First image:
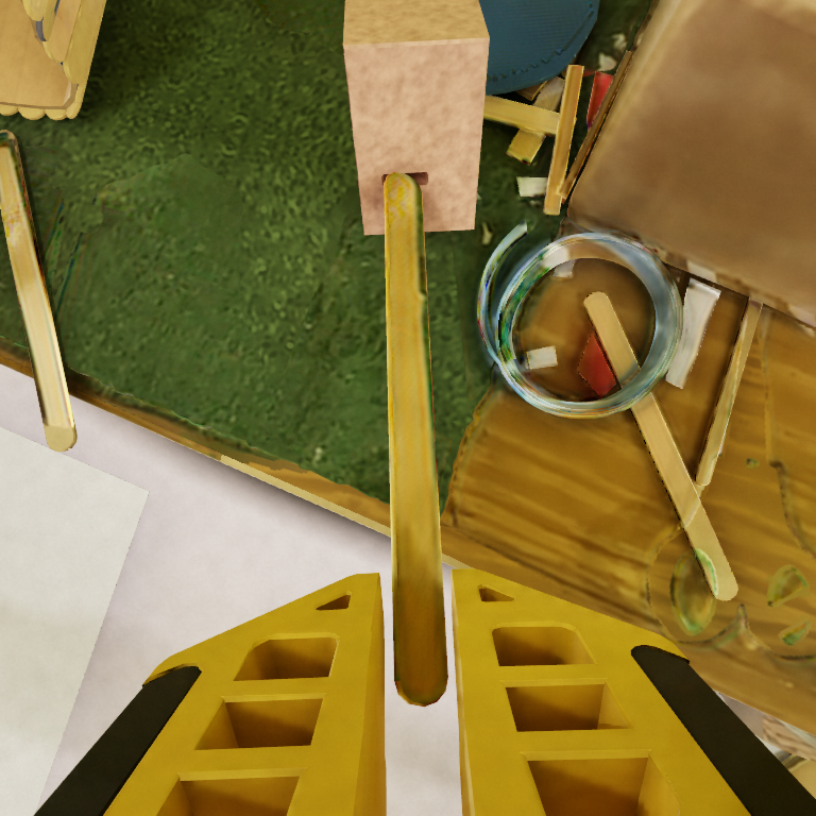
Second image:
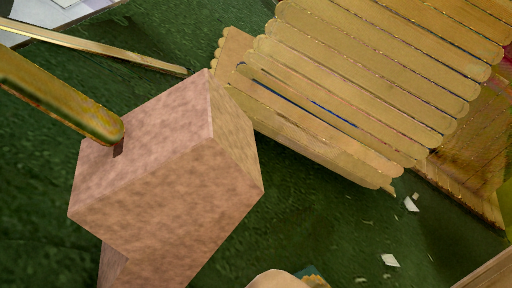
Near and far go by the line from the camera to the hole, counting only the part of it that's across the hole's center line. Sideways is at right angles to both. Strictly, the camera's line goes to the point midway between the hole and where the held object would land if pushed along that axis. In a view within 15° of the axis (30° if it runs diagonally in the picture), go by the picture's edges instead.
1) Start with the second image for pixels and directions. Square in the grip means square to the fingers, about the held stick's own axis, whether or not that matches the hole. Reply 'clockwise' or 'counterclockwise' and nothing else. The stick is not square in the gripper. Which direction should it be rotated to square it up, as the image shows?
counterclockwise
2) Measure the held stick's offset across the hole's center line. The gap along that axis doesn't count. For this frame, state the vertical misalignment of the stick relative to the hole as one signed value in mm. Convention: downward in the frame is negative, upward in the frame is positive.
+1.6 mm
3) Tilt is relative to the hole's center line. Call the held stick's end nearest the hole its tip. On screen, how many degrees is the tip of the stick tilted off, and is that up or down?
10°, up
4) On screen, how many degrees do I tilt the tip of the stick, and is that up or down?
10°, down
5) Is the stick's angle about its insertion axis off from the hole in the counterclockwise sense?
No.
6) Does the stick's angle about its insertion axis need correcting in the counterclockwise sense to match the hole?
Yes.
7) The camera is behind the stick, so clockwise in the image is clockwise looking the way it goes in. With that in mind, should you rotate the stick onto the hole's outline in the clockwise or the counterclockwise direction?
Rotate it in the counterclockwise direction.
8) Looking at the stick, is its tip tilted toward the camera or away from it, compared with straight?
toward
